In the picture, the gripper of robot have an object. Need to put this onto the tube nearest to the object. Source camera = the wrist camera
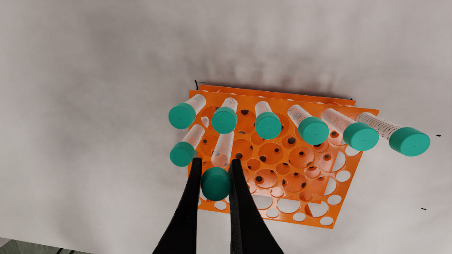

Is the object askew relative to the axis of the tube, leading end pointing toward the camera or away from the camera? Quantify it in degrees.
Away, 11 deg
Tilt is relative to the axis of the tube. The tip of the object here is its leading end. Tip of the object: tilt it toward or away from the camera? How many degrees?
Toward, 11°
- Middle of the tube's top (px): [220, 160]
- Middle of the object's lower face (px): [215, 180]
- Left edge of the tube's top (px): [211, 157]
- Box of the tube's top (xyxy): [211, 151, 229, 168]
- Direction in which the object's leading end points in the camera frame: [-0.10, -0.19, 0.98]
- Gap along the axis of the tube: 28.4 mm
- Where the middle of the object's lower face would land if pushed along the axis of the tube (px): [220, 160]
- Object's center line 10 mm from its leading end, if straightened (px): [213, 189]
